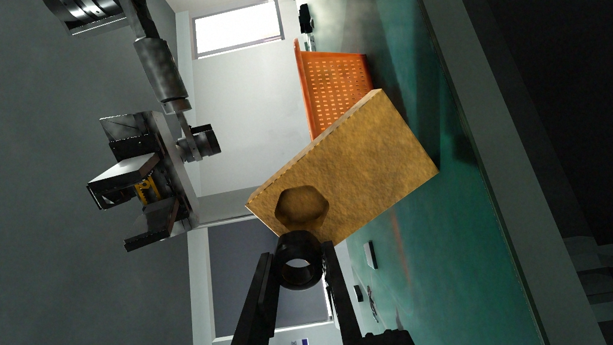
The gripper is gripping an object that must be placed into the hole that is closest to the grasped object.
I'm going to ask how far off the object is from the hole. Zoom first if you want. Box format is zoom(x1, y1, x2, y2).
zoom(200, 170, 370, 340)
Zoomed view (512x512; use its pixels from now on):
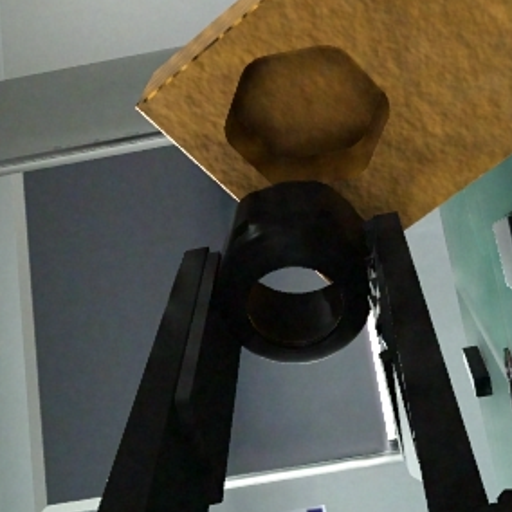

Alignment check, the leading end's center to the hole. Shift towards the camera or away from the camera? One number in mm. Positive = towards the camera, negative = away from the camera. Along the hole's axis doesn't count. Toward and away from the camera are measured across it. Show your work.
Leading end at [296, 240], hole at [307, 120]
Gap along the axis ≈ 10.6 mm
Pushed straight in, it lands at [297, 216]
Its miss has a component of 96.2 px away from the camera
Scale that way ≈ 3.03 px/mm
Offset = 96.2 / 3.03 = 31.7 mm
=> 31.7

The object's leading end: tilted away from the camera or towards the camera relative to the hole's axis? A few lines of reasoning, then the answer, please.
If it were straight, the object would be seen about 39° from end-on
It's seen about 36° from end-on
Its rear end leans 39 - 36 = 3° towards the camera, so its leading end points away from the camera
=> Away

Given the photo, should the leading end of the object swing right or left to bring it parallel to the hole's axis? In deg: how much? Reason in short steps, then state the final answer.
Leading end at [296, 240]
20 mm back along its center line: [295, 291]
If it were straight, that would be at [295, 295]
The difference has a component of 0.0 px right
At about 4.07 px/mm, that's 0.0 / 4.07 = 0.0 mm
Its rear end leans asin(0.0 / 20) = 0° that way
=> 0°
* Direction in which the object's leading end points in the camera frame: [-0.02, -0.27, 0.96]
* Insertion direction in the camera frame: [-0.02, -0.33, 0.94]
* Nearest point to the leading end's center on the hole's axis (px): [306, 140]
